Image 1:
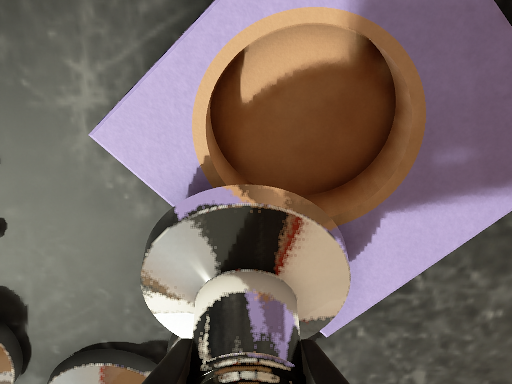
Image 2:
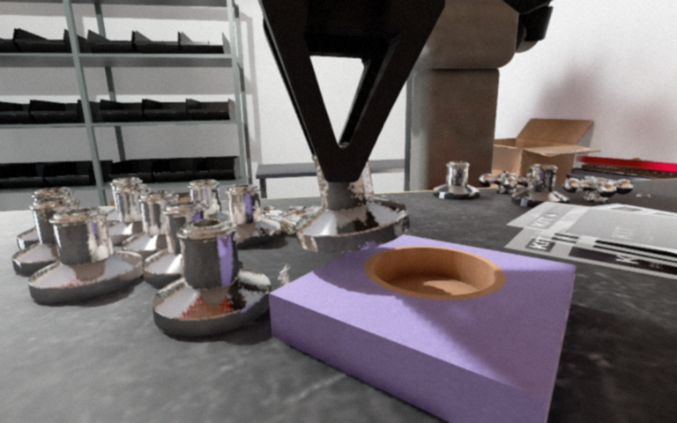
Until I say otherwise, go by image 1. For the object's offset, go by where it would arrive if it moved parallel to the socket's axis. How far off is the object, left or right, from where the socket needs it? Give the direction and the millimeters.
21.5 mm left
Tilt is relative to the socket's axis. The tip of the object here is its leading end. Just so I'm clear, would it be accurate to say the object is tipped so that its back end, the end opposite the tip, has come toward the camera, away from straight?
No
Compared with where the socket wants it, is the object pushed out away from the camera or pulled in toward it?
Pushed out
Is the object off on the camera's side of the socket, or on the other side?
the other side
